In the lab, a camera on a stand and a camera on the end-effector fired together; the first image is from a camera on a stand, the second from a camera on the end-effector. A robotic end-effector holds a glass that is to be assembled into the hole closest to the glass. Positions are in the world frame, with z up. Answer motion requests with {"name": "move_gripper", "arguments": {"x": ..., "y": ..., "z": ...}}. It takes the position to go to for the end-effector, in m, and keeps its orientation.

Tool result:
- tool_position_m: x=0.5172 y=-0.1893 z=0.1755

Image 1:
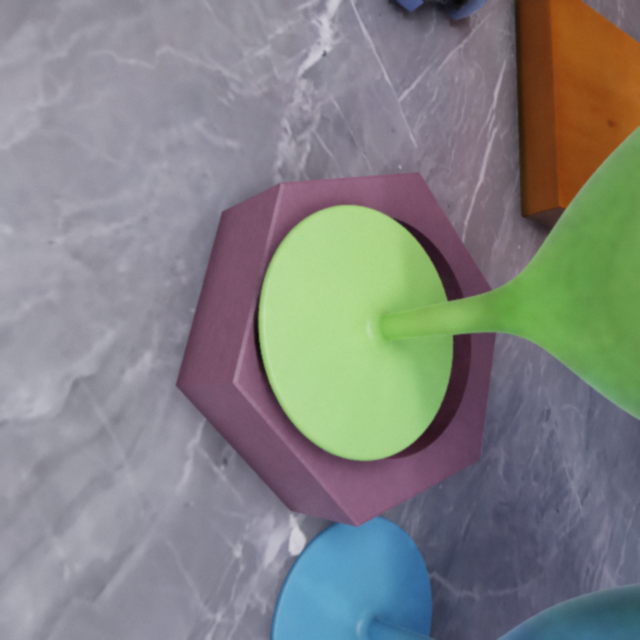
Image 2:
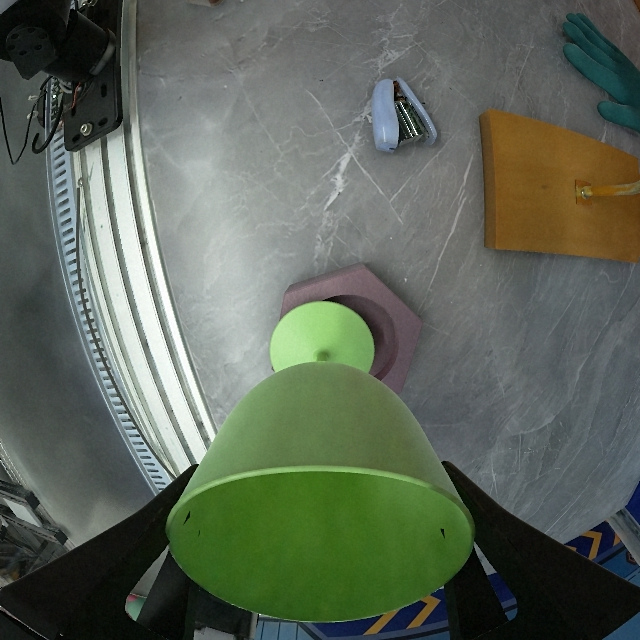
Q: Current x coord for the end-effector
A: 0.5172 m

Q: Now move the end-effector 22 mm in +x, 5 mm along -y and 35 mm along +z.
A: {"name": "move_gripper", "arguments": {"x": 0.5392, "y": -0.1943, "z": 0.2105}}
